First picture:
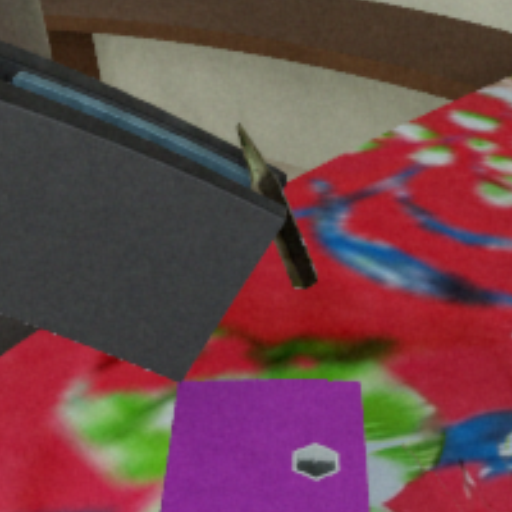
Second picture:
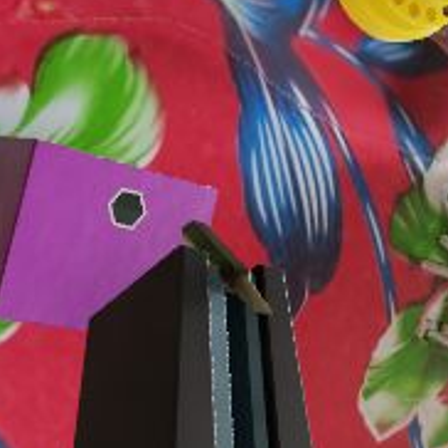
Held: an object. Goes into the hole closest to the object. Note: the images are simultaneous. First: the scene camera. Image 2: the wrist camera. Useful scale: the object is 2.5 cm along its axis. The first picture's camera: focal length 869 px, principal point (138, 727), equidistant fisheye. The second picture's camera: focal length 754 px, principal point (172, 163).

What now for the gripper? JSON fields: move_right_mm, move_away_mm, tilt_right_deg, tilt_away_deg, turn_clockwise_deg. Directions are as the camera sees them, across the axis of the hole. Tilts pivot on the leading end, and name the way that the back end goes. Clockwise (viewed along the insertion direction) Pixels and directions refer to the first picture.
{"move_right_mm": 1.2, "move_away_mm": -4.5, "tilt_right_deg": 18, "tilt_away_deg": -5, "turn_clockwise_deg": 0}
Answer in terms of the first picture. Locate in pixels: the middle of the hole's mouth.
(315, 461)
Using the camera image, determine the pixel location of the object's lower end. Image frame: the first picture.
(306, 282)
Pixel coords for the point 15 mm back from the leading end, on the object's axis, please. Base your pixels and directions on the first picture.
(267, 191)
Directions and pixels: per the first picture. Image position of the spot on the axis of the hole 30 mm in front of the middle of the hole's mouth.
(315, 308)
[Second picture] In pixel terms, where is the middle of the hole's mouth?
(127, 208)
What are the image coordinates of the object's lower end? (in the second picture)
(193, 231)
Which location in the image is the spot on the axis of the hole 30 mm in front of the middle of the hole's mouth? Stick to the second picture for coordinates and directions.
(213, 228)
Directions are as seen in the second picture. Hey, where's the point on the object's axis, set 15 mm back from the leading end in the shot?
(232, 275)
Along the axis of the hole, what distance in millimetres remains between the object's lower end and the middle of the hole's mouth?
31 mm
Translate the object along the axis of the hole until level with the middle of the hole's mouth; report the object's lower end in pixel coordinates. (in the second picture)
(105, 209)
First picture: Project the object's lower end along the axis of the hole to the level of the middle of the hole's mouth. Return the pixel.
(308, 442)
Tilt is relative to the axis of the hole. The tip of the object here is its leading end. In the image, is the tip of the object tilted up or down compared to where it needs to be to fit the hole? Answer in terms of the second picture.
up
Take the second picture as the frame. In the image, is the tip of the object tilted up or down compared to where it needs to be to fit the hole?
up
